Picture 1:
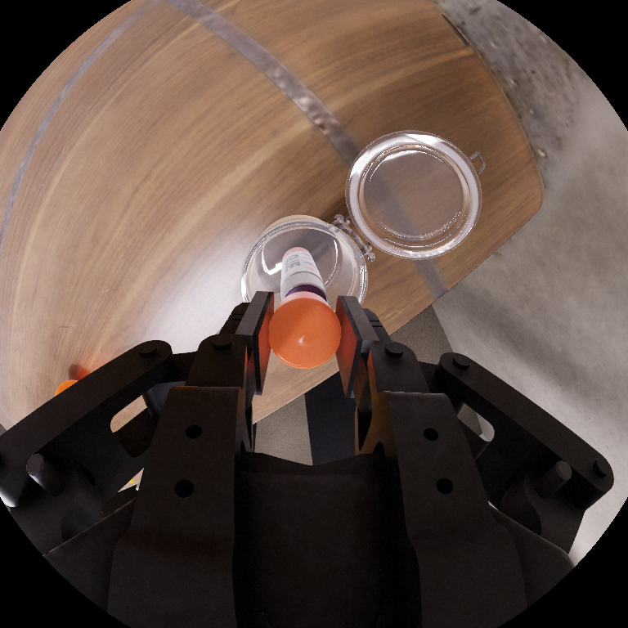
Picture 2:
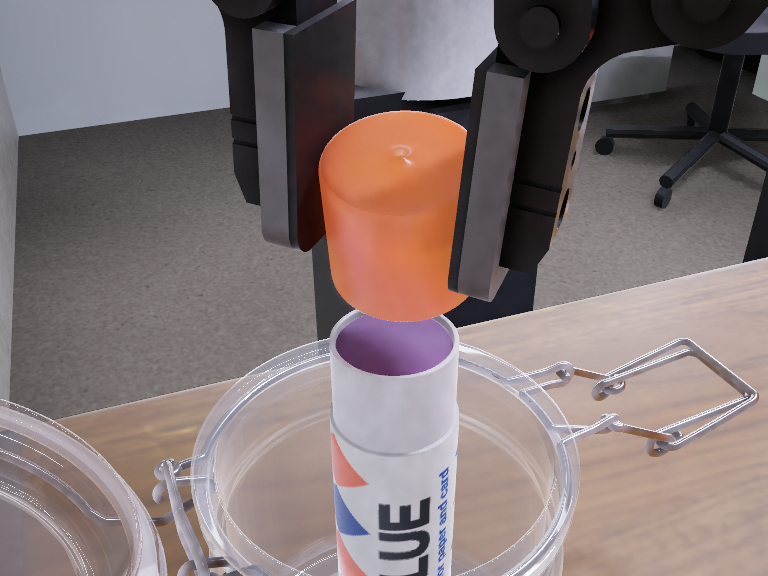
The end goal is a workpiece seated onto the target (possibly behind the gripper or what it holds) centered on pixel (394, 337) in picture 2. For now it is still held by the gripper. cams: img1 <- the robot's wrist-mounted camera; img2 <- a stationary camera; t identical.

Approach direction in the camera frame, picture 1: [-0.10, -0.43, 0.90]
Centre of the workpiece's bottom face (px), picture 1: (303, 321)
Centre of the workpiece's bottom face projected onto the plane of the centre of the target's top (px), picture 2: (405, 338)
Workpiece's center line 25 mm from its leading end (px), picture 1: (304, 335)
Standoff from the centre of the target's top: 17 mm
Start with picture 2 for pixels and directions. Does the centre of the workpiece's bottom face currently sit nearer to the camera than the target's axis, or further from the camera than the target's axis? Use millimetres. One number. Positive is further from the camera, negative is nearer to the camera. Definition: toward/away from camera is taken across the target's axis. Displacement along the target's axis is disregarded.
0
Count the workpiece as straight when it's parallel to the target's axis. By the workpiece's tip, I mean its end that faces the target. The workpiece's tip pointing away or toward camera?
away
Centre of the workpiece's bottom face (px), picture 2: (405, 264)
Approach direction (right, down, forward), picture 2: [0.01, 0.84, 0.55]
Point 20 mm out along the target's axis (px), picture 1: (308, 323)
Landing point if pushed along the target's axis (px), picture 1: (301, 306)
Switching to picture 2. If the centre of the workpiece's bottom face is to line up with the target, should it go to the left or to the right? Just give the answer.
Left
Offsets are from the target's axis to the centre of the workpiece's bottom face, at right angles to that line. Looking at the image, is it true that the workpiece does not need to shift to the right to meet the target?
Yes
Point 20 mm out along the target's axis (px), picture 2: (394, 247)
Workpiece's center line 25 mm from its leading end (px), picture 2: (401, 157)
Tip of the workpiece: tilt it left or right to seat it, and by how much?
Left by 2°
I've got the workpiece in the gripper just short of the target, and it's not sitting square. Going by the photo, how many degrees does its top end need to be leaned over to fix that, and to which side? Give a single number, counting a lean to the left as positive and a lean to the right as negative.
-2°
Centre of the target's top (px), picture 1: (305, 305)
